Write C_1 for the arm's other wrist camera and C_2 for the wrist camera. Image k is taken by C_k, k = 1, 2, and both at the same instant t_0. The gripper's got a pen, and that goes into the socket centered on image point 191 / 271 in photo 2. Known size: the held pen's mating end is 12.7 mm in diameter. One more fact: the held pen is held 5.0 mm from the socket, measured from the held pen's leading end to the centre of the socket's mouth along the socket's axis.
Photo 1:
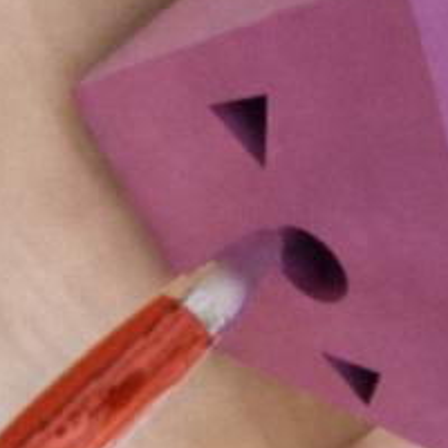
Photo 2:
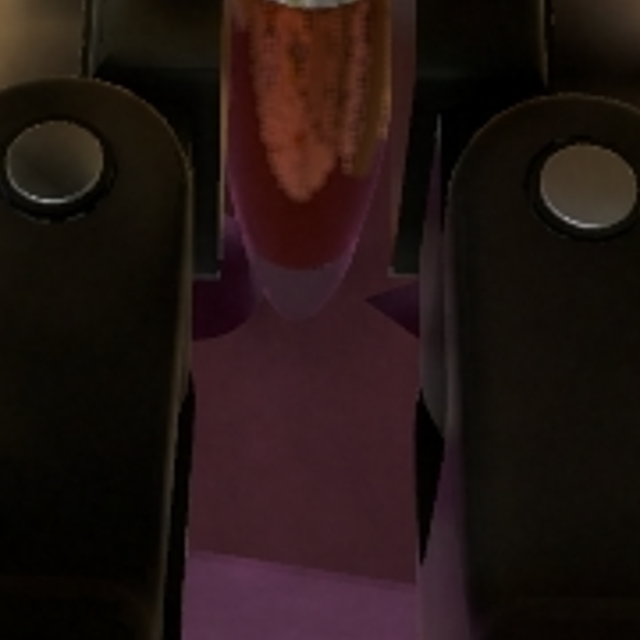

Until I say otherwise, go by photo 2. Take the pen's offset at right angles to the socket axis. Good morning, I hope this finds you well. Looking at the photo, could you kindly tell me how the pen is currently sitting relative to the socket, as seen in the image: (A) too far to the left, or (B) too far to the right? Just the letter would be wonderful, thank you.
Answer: B

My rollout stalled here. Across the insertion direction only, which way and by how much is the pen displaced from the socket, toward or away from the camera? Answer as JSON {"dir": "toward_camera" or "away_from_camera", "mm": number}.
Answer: {"dir": "toward_camera", "mm": 3.1}

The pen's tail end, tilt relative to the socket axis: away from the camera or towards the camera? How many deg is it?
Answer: Towards, 1.5 degrees
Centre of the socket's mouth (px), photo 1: (306,265)
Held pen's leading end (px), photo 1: (272,237)
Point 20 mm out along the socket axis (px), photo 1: (191,352)
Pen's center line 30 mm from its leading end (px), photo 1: (102,397)
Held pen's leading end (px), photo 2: (296,302)
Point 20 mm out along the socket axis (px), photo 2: (214,156)
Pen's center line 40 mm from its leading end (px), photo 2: (309,45)
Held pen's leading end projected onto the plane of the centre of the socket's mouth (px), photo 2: (289,328)
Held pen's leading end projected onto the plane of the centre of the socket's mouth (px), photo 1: (305,212)
